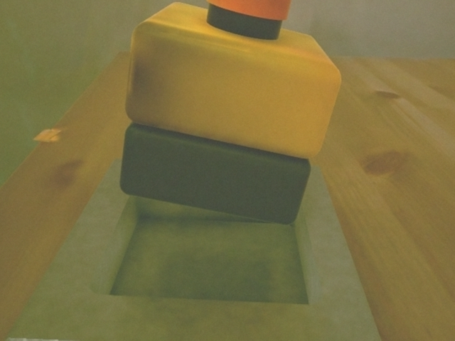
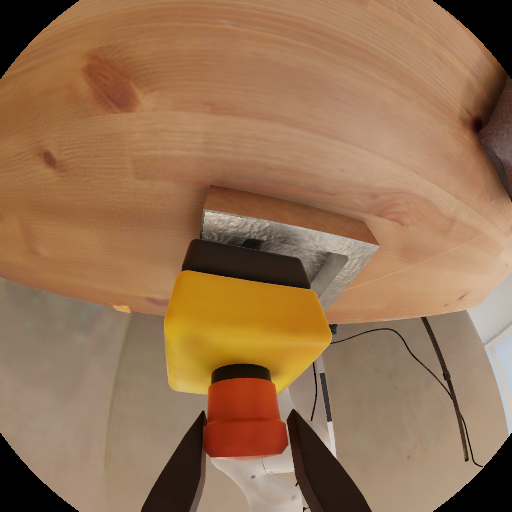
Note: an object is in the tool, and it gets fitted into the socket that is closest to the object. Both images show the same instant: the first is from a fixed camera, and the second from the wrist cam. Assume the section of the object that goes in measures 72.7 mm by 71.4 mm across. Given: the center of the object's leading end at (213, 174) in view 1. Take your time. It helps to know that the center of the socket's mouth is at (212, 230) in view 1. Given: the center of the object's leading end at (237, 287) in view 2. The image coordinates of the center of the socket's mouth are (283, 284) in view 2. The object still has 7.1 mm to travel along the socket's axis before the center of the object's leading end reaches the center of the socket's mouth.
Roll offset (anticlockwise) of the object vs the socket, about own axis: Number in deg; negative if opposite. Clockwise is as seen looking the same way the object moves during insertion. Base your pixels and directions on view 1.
-1

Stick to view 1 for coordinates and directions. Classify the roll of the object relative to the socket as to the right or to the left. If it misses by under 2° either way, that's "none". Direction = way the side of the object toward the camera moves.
none

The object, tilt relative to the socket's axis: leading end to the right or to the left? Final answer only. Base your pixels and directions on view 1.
left

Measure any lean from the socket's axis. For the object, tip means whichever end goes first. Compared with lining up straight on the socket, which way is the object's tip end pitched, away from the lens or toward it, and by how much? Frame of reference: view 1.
Toward the lens, 2°

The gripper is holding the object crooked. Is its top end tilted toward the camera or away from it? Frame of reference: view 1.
away

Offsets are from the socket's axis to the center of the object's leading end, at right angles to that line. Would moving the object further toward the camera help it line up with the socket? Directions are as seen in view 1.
Yes

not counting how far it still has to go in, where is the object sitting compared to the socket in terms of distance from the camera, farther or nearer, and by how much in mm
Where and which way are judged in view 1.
farther, 35.4 mm

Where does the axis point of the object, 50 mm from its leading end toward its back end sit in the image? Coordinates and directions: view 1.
(234, 67)

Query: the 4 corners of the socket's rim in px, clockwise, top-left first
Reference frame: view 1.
(136, 181), (298, 187), (325, 305), (84, 294)

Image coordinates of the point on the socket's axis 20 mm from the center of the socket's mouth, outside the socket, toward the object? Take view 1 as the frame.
(212, 186)

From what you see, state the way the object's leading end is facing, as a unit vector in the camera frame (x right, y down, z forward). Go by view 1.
[-0.19, 0.89, 0.41]

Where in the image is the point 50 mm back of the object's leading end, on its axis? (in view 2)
(237, 350)

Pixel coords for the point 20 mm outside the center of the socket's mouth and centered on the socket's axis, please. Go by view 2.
(287, 306)

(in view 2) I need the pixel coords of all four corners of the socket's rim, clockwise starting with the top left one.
(244, 236), (351, 256), (307, 312), (224, 305)

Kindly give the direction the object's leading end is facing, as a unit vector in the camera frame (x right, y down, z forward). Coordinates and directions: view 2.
[-0.06, -0.58, 0.81]

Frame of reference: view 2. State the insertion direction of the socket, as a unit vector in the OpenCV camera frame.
[-0.05, -0.70, 0.71]

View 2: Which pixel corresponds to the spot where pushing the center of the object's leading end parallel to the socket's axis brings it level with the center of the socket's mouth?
(237, 279)

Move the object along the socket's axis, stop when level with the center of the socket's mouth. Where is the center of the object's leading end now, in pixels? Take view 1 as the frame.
(213, 188)

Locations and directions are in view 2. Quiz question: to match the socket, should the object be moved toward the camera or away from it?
Away from it
